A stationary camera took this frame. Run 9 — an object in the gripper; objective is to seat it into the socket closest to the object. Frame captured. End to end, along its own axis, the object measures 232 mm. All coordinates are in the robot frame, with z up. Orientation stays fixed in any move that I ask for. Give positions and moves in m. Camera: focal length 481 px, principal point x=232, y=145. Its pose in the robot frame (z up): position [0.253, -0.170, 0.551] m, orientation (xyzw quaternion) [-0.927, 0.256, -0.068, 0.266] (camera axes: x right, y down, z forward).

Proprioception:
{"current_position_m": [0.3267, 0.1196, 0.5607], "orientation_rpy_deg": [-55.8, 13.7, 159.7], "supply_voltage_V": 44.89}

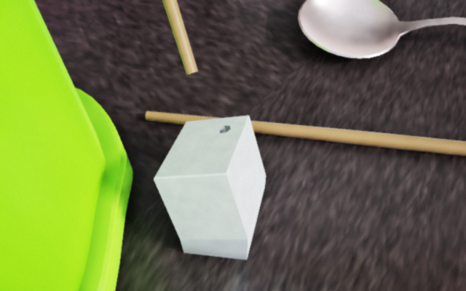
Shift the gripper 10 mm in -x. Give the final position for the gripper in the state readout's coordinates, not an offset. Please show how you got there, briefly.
Now at [0.3267, 0.1196, 0.5607]
Move by [-0.0100, 0.0000, 0.0000]
x: 0.3267 - 0.0100 = 0.3167
y: 0.1196 + 0.0000 = 0.1196
z: 0.5607 + 0.0000 = 0.5607
Answer: [0.3167, 0.1196, 0.5607]

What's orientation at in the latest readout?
[-55.8, 13.7, 159.7]

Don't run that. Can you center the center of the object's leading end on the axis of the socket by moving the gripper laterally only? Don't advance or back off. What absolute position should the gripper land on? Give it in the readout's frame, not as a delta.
[0.3298, 0.1142, 0.5636]
